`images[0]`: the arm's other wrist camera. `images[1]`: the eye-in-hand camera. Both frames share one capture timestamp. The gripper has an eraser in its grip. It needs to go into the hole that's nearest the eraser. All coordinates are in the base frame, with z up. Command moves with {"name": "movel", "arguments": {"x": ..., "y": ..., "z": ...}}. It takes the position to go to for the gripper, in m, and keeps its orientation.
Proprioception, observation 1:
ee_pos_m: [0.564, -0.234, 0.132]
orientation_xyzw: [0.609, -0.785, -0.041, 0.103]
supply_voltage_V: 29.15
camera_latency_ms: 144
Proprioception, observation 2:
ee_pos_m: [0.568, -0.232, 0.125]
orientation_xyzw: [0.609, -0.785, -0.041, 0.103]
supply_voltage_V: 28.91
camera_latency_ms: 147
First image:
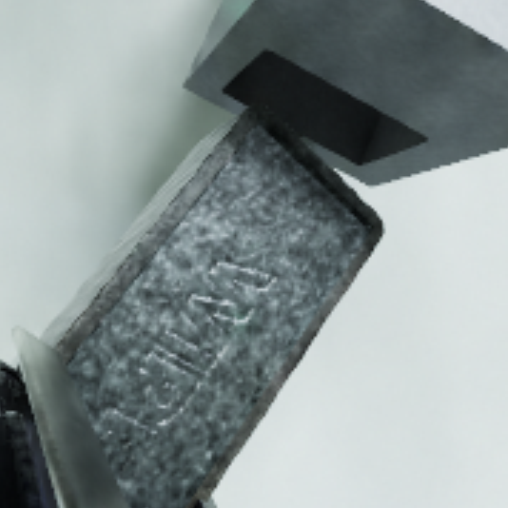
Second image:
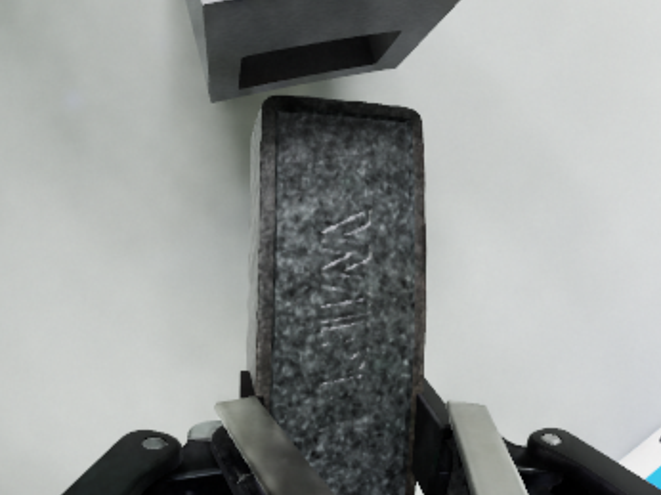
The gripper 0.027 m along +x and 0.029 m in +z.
{"name": "movel", "arguments": {"x": 0.595, "y": -0.232, "z": 0.154}}
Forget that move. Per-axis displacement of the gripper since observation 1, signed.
[0.004, 0.002, -0.007]
